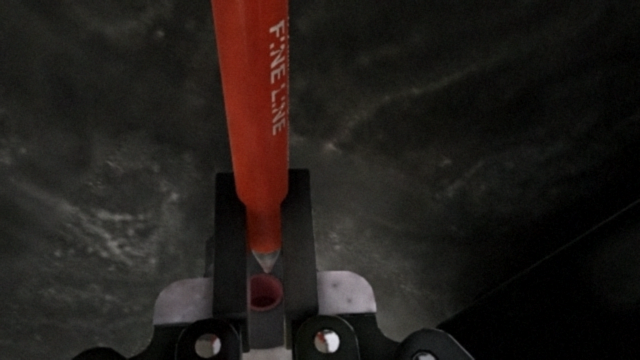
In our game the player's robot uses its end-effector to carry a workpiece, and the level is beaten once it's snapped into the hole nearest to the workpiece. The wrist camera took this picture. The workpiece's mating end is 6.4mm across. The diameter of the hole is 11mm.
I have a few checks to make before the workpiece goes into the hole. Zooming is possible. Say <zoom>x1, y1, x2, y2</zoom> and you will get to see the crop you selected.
<zoom>180, 180, 330, 330</zoom>
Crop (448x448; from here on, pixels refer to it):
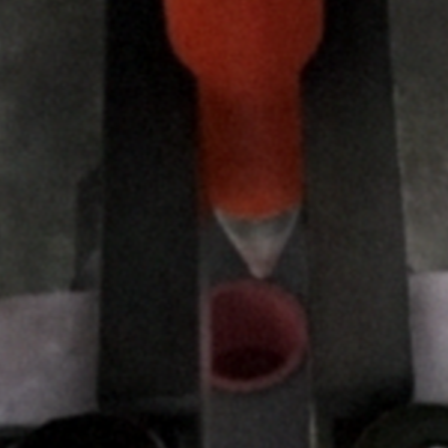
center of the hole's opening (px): (244, 333)
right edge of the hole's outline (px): (298, 329)
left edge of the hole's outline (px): (189, 337)
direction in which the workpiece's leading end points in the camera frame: [-0.04, 0.57, 0.82]
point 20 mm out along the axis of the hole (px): (237, 217)
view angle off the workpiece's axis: 25.9°
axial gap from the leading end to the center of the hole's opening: 10.6 mm
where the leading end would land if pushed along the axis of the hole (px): (264, 331)

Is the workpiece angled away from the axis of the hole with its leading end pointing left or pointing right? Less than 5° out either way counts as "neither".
neither

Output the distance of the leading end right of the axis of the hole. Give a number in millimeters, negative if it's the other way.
2.1

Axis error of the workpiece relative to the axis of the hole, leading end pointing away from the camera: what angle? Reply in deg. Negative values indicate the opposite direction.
8.4
